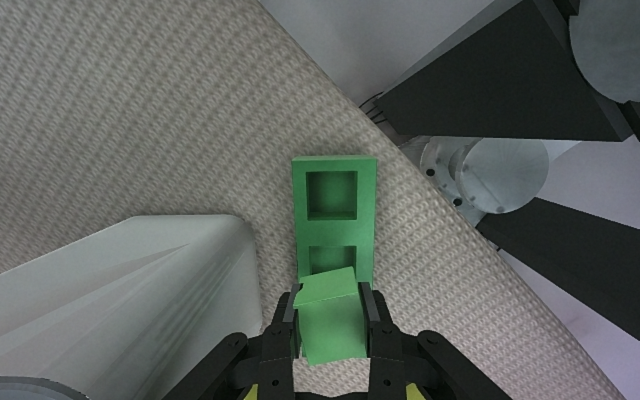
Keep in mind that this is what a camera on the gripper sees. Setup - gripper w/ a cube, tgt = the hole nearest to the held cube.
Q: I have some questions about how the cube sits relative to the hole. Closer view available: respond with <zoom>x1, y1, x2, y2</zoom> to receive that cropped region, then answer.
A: <zoom>220, 190, 400, 370</zoom>
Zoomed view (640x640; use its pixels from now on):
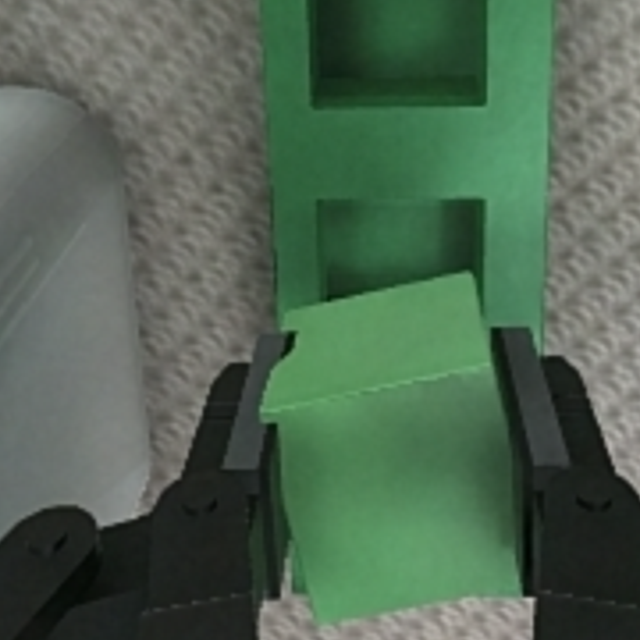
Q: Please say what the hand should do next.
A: Tilt the cube's back end 8° further from the camera, pivoting on its leading end. Turn it 13° clockwise, as seen from its back end. Shift the cube 0.8 mm to the right and 2.1 mm nearer to the camera. Then guide it straight in.
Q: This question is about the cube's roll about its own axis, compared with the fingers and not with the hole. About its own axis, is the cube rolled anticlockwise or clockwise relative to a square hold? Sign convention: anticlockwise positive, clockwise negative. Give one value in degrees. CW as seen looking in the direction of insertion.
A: +11
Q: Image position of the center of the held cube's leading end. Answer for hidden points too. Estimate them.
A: (400, 377)
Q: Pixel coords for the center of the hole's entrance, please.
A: (401, 274)
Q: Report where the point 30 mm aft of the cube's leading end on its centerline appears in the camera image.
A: (402, 475)
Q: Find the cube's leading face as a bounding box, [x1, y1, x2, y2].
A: [285, 268, 513, 482]
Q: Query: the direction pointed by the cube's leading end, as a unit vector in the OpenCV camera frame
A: [0.04, -0.12, 0.99]
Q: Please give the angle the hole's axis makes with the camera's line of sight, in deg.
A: 30°
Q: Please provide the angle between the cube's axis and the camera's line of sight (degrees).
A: 28°
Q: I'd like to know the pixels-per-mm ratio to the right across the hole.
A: 4.4
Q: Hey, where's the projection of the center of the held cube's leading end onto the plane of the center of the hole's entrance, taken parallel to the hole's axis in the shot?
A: (397, 282)
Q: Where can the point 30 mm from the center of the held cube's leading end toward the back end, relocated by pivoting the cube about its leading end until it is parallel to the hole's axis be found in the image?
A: (403, 498)
